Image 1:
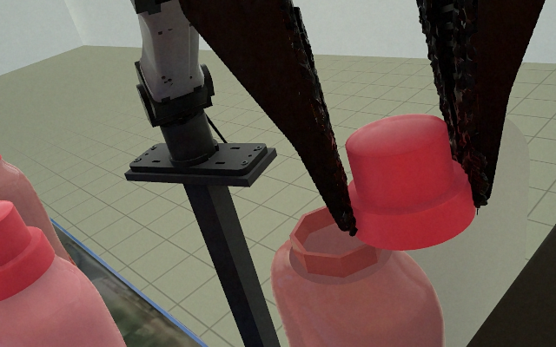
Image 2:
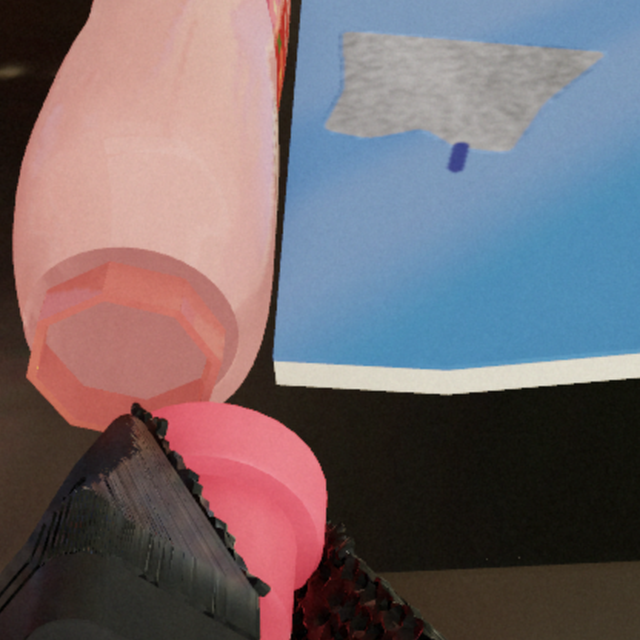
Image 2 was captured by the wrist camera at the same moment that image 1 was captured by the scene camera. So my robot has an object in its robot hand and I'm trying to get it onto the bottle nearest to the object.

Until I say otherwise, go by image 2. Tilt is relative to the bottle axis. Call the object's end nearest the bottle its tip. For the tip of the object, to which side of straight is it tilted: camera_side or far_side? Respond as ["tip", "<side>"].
["tip", "far_side"]
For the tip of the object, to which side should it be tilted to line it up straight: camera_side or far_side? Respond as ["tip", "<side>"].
["tip", "camera_side"]
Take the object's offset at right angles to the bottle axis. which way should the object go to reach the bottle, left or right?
left
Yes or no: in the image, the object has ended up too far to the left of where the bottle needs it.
No
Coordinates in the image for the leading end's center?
(212, 491)
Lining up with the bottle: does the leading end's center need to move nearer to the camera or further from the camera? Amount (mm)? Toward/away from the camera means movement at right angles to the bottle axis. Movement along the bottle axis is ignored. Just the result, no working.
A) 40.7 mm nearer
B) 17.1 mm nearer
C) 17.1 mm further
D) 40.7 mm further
B
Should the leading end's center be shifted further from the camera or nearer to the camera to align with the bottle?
nearer
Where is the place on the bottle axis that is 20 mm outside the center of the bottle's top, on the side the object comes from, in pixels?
(100, 470)
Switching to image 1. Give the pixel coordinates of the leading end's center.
(410, 213)
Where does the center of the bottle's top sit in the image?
(335, 227)
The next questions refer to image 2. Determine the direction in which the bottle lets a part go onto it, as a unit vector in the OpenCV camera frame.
[0.05, -0.57, 0.82]
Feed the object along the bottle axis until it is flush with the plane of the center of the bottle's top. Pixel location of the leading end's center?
(215, 463)
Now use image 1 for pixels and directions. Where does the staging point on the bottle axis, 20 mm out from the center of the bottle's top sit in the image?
(324, 175)
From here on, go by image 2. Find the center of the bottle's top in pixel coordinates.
(122, 371)
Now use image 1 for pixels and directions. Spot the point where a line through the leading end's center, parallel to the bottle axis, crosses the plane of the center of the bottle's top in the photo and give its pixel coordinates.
(412, 228)
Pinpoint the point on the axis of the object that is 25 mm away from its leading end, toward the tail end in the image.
(395, 138)
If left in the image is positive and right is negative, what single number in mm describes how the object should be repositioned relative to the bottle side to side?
+23.3 mm
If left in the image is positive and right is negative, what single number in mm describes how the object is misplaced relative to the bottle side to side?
-23.3 mm
